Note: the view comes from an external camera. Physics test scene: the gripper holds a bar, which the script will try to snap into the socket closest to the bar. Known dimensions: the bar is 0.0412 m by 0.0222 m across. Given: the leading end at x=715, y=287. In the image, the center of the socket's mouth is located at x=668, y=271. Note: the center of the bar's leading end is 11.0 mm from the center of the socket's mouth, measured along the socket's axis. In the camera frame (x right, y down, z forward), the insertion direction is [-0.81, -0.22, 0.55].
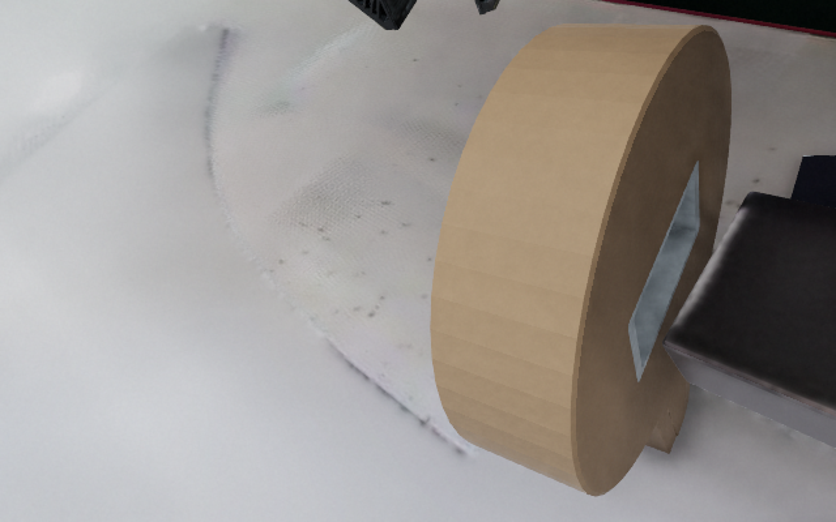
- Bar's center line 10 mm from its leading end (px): x=760, y=302
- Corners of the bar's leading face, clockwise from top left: x=748, y=187, x=764, y=239, x=684, y=381, x=658, y=343
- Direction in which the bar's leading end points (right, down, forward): [-0.64, -0.29, 0.71]
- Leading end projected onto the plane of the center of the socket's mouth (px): x=666, y=276
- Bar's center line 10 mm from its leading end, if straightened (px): x=763, y=298

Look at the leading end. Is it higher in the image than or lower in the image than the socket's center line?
Lower

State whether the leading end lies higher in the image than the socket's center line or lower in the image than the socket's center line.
Lower

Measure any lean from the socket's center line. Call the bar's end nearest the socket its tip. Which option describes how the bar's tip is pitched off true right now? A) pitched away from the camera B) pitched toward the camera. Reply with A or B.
A

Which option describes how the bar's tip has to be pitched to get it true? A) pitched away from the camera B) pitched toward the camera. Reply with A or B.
B

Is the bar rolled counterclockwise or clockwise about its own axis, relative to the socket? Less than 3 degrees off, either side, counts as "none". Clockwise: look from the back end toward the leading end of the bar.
Counterclockwise

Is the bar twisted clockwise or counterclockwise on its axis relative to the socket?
Counterclockwise

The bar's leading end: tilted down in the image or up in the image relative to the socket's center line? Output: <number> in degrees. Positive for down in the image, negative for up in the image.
-6

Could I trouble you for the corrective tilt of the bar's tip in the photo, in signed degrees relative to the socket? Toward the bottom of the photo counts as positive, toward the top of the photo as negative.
+6°

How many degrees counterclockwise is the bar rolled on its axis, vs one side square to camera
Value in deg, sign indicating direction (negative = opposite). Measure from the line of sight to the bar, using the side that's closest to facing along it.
-22
